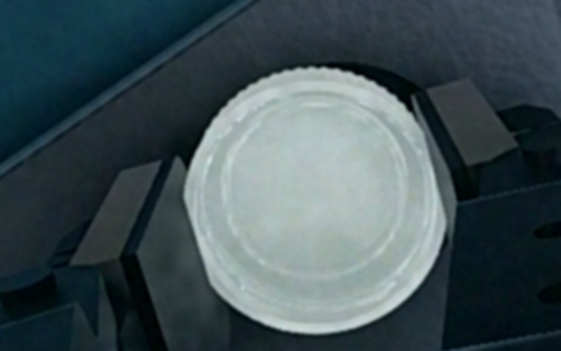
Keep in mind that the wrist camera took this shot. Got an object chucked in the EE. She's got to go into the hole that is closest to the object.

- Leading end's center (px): [314, 183]
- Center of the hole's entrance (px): [342, 184]
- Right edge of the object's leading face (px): [434, 175]
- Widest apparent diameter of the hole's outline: 248 px
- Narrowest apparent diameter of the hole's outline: 237 px
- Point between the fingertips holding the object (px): [319, 222]
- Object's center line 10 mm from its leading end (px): [315, 208]
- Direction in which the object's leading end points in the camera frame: [-0.01, -0.24, 0.97]
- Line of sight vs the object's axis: 16°
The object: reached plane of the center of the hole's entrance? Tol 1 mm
Yes
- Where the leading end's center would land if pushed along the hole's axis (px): [314, 182]
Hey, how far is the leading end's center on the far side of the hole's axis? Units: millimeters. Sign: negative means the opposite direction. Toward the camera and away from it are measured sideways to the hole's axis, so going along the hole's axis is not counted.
0
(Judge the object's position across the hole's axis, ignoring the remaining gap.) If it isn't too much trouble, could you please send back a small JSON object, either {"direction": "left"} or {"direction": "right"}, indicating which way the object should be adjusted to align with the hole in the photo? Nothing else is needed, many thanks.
{"direction": "right"}
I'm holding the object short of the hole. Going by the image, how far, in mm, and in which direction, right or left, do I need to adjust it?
3 mm, right
